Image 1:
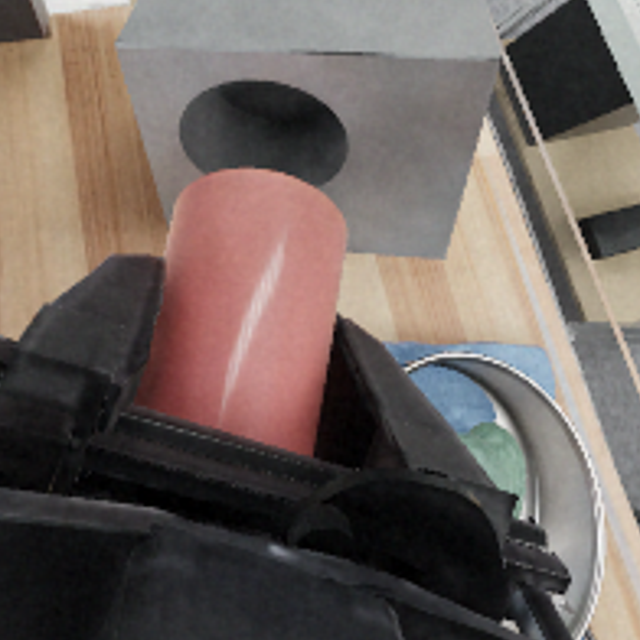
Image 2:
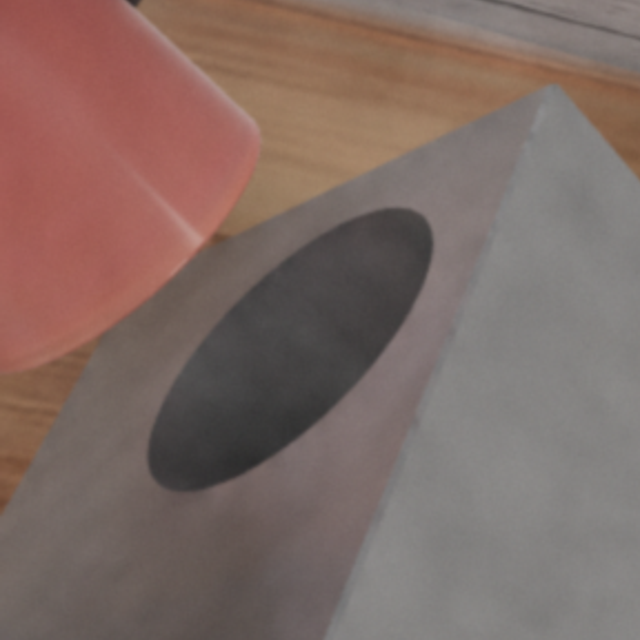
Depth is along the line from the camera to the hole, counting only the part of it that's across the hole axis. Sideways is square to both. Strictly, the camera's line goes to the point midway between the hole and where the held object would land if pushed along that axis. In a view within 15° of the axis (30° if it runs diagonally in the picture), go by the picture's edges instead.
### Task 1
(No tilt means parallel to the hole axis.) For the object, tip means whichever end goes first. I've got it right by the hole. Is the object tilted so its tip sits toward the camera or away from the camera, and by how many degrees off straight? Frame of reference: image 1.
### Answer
Tip away from the camera, 4°

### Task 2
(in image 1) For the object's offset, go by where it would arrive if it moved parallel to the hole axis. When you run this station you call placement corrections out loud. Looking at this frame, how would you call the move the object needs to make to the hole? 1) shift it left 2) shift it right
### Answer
1

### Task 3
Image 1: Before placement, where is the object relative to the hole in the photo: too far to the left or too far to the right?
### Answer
It's too far to the right.

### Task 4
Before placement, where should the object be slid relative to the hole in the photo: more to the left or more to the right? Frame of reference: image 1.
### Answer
It should be slid more to the left.

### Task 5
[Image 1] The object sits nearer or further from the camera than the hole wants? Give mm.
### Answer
Further, 4.6 mm.

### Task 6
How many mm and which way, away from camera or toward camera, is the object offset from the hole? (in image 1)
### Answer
4.6 mm away from the camera.
